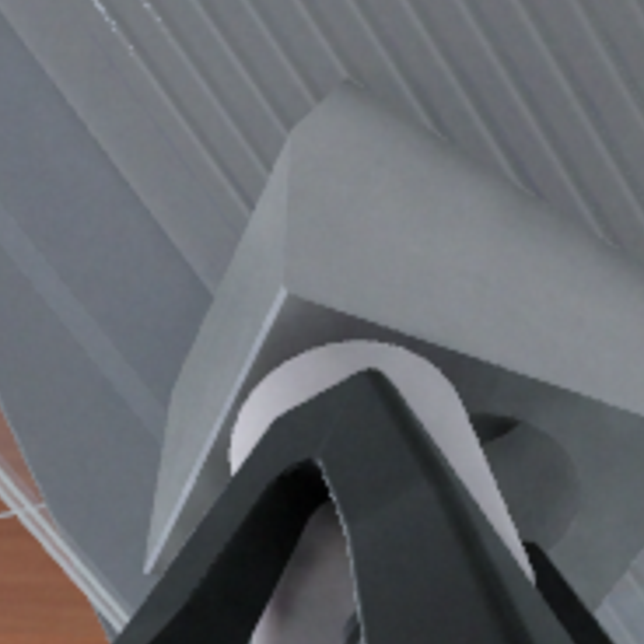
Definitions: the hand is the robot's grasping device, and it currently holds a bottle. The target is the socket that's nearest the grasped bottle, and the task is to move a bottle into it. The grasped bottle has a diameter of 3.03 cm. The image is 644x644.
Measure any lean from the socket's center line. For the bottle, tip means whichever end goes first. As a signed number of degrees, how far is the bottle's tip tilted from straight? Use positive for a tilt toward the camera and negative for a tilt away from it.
-6°
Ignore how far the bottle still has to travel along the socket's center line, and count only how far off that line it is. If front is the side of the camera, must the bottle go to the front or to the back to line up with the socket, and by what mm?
To the back, 18 mm.
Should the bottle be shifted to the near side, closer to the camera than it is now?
No
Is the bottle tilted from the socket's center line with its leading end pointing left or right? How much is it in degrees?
Left, 8 deg
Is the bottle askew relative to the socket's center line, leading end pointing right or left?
Left
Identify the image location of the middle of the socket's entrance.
[467, 502]
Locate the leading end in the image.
[349, 438]
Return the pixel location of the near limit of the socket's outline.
[463, 414]
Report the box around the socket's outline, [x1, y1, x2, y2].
[352, 414, 580, 582]
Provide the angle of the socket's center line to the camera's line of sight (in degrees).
44 deg
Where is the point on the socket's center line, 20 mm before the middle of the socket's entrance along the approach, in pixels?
[481, 608]
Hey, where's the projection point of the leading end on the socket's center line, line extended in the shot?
[470, 528]
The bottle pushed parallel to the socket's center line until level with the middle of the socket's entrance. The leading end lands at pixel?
[348, 413]
